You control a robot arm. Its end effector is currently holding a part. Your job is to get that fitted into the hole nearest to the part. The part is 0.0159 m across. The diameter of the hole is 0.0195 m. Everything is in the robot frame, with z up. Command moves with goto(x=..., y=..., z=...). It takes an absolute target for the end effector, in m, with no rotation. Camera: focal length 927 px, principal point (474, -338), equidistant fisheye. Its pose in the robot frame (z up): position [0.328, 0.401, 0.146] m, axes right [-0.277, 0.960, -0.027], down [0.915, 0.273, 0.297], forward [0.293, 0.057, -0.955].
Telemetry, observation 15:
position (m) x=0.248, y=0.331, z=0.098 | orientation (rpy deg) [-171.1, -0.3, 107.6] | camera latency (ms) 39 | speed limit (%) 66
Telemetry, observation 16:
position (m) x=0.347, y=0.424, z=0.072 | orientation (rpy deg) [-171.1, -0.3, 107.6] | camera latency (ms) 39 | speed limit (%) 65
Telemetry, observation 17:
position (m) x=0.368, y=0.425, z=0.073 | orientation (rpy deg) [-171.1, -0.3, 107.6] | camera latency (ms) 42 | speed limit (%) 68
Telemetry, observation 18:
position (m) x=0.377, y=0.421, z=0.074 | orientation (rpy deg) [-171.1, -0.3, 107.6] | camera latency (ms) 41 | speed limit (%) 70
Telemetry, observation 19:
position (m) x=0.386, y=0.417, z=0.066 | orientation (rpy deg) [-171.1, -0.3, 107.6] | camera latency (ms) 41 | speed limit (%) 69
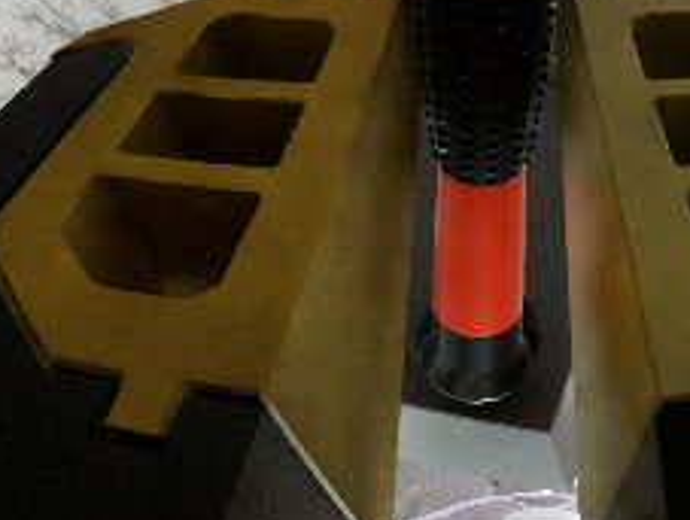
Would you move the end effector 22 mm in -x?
goto(x=0.364, y=0.417, z=0.066)
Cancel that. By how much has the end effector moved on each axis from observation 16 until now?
x=0.039, y=-0.007, z=-0.006
